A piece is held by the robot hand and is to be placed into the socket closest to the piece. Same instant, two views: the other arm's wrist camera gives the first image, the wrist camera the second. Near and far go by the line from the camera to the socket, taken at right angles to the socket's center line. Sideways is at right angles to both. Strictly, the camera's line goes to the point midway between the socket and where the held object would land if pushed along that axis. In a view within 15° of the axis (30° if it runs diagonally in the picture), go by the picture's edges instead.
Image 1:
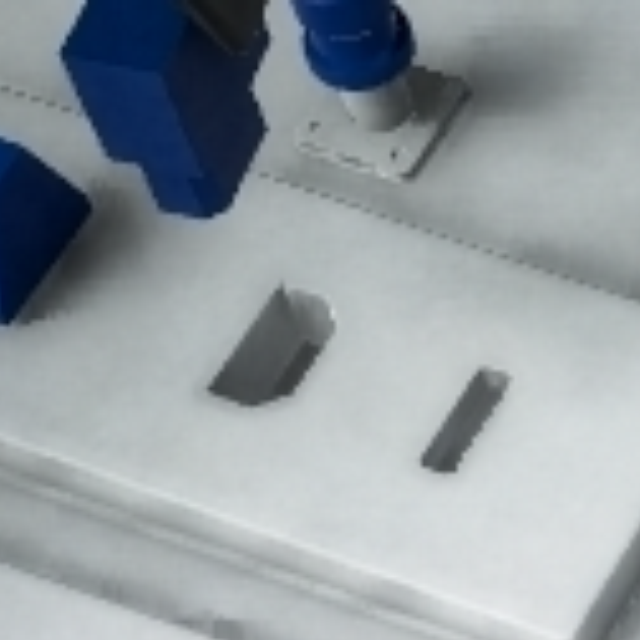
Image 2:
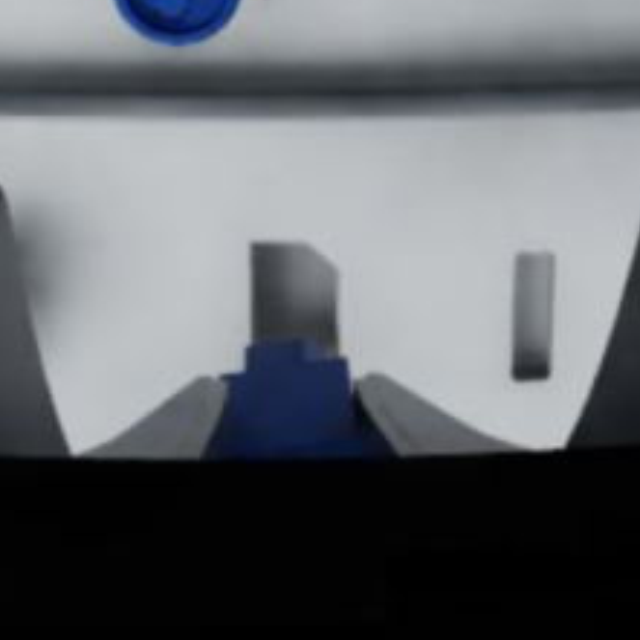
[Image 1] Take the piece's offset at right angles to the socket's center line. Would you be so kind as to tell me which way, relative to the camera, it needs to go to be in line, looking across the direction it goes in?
Toward the camera
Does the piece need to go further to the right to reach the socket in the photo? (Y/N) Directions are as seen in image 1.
N
